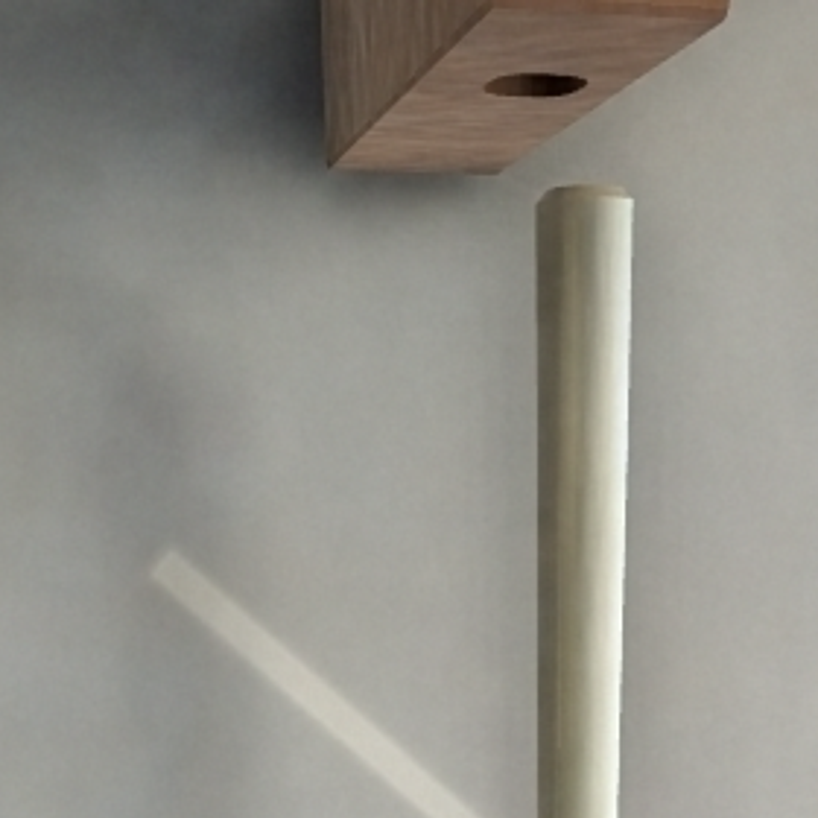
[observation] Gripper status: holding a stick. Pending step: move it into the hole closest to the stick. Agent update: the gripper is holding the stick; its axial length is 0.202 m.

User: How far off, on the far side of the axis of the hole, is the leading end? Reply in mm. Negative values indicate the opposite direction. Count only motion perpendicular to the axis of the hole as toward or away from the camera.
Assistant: -3.8
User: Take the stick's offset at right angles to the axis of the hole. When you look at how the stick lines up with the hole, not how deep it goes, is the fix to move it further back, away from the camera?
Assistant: Yes
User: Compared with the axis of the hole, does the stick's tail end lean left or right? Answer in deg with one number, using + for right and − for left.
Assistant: 0.1
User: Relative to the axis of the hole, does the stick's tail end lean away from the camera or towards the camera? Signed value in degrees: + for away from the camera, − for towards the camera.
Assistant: 3.7
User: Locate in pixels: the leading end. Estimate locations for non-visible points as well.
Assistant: (583,189)
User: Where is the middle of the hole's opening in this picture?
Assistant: (534,85)
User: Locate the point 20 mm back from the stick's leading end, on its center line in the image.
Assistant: (583,481)
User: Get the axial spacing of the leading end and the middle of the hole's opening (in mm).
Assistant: 7.5
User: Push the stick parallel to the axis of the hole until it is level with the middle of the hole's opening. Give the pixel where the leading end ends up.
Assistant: (584,72)
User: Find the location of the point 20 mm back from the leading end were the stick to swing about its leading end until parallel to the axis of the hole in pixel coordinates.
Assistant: (583,481)
